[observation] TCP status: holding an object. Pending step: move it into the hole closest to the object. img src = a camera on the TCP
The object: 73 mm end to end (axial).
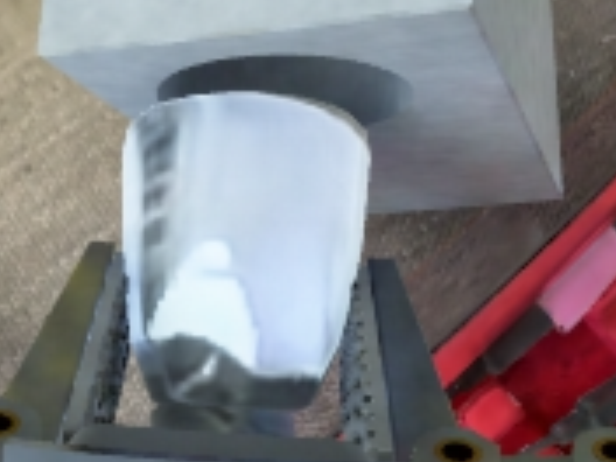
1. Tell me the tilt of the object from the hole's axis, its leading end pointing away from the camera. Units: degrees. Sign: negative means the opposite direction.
1
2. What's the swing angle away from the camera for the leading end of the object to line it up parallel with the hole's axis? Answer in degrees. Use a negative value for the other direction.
-1
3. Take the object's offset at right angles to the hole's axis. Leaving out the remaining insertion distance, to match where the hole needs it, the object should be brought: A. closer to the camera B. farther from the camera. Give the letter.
A
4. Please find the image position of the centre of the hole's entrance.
[284, 98]
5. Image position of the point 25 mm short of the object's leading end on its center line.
[240, 265]
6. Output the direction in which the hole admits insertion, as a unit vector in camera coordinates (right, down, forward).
[0.06, -0.91, 0.42]
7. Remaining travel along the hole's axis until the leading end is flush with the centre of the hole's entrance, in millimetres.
2.9 mm
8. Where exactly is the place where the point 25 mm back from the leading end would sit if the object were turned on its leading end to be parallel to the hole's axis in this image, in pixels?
[240, 265]
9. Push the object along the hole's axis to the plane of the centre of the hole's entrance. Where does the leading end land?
[247, 111]
